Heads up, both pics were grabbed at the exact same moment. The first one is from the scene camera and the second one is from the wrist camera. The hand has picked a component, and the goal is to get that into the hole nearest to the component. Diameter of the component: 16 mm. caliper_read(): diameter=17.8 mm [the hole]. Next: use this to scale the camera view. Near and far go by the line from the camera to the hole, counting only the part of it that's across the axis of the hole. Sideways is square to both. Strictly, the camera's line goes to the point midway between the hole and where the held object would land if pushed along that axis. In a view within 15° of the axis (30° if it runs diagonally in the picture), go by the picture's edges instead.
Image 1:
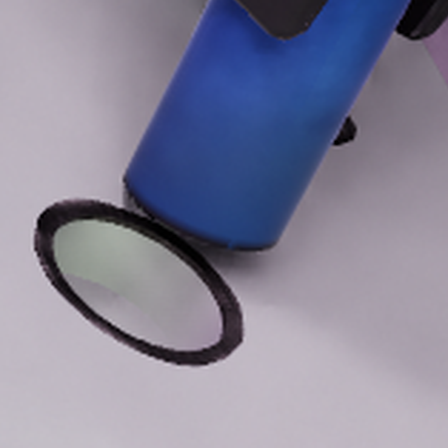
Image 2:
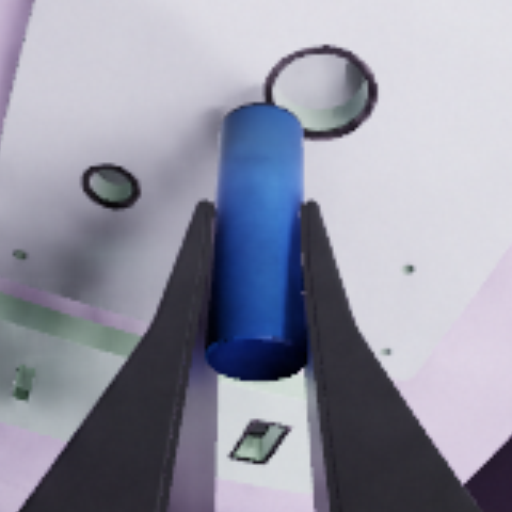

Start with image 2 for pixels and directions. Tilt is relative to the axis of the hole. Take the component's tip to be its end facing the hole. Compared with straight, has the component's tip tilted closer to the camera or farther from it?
Closer to the camera.

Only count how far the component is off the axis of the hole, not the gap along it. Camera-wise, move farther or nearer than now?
Nearer

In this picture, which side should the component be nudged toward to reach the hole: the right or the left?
It should be nudged toward the right.

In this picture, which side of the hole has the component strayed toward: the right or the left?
It has strayed toward the left.

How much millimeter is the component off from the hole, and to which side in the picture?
11.3 mm to the left
